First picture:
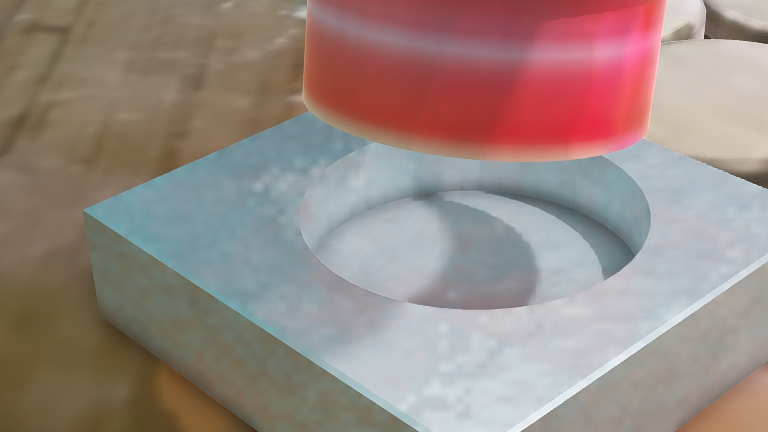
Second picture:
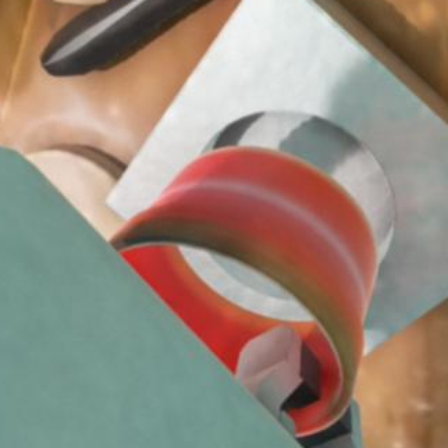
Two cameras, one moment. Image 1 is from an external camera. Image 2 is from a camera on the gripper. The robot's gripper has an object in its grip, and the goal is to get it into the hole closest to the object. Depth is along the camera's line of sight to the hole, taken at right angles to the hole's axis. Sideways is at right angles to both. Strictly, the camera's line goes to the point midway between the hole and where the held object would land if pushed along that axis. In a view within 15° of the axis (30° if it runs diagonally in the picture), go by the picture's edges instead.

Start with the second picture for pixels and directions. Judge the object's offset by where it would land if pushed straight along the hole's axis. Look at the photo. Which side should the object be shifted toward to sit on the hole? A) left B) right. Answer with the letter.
B
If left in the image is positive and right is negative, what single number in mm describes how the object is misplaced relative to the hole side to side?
+0.6 mm
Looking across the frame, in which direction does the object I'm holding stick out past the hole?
To the left.
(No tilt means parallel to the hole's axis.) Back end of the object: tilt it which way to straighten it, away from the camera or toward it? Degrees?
Toward the camera, 12°
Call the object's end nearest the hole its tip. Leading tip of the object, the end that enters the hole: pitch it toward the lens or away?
Away
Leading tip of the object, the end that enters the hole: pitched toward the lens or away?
Toward the lens
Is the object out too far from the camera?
No
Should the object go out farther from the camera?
Yes
